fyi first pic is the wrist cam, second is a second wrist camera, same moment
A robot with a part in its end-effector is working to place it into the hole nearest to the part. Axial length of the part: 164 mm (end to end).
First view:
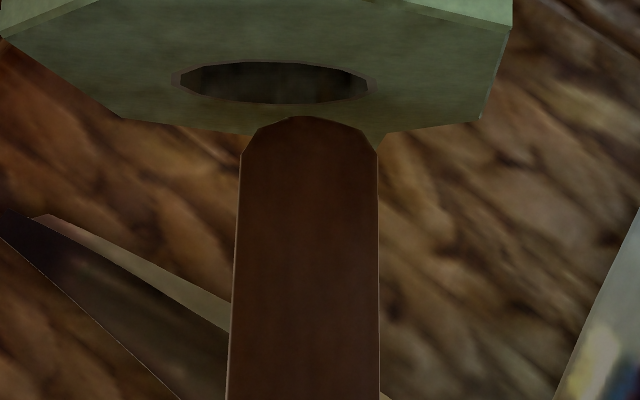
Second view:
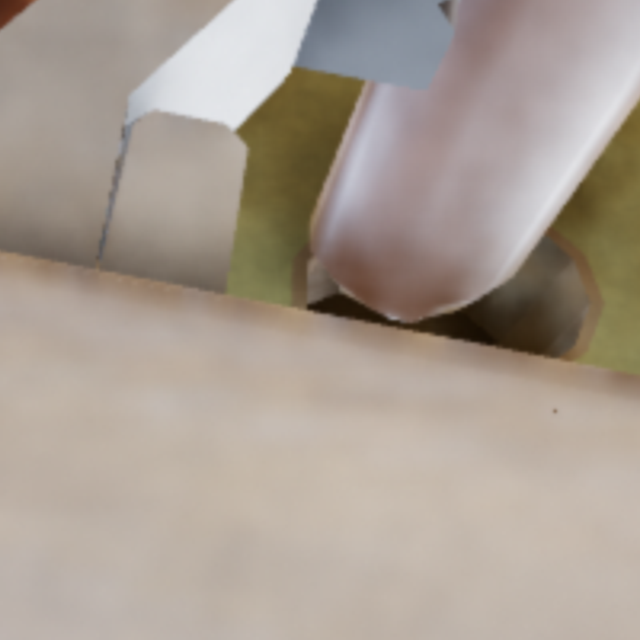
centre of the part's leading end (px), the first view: (309, 124)
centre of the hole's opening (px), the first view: (271, 84)
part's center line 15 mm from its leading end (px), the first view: (305, 249)
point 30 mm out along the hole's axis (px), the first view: (256, 337)
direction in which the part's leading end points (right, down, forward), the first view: [0.03, -1.00, 0.09]
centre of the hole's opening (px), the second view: (451, 294)
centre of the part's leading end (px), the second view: (407, 261)
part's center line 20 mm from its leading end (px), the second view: (468, 153)
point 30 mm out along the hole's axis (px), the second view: (555, 162)
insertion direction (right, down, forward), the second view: [-0.35, 0.39, 0.85]
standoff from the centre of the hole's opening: 4.7 mm
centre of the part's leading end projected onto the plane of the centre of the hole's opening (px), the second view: (394, 280)
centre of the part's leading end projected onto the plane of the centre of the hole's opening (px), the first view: (310, 87)
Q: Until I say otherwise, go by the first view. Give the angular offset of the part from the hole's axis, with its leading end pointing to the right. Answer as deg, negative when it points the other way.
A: -1
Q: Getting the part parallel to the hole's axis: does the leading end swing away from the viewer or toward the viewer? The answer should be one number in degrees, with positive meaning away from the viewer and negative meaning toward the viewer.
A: +4
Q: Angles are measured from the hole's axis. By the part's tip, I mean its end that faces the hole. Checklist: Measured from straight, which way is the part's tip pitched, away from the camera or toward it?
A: The tip is pitched 4° toward the camera.
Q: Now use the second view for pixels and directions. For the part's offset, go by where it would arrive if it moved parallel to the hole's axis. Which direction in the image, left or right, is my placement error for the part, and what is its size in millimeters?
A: Left, 4.7 mm
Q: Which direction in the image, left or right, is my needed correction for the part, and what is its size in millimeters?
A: Right, 4.7 mm
